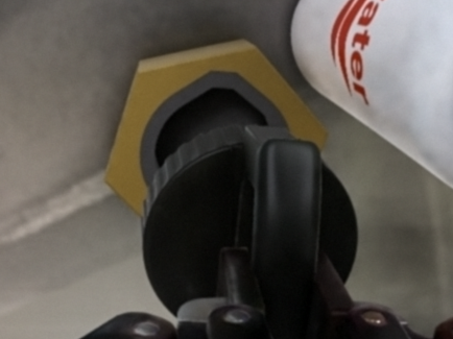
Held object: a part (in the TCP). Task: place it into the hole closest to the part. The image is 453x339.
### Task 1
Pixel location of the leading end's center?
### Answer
x=243, y=223

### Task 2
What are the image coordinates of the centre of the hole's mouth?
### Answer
x=217, y=156

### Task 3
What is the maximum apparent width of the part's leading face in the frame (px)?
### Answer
202 px

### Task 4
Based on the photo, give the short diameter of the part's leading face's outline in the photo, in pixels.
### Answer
186 px

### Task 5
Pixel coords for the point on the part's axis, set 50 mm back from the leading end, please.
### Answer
x=269, y=292

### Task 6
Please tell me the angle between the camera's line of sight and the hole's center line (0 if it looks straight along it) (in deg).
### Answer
16°

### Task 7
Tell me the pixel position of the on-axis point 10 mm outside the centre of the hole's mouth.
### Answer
x=218, y=161

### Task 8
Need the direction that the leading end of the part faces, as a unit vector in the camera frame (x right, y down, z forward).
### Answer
[-0.09, -0.37, 0.93]

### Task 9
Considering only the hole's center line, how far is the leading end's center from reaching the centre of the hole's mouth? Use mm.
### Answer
143.8 mm

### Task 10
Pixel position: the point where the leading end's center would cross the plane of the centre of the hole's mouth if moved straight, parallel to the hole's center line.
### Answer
x=208, y=128

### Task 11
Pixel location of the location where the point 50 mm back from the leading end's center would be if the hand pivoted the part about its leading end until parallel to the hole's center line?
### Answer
x=268, y=292

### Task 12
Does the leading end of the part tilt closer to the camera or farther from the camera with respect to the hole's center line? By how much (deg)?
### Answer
0°

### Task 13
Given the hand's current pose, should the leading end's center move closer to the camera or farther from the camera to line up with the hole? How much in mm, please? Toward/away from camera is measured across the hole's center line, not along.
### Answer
farther, 17.2 mm

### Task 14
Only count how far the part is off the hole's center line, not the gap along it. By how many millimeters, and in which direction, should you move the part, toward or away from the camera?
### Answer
17.2 mm away from the camera

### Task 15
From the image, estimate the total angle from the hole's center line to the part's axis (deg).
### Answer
0°

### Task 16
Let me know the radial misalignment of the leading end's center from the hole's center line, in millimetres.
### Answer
17.2 mm
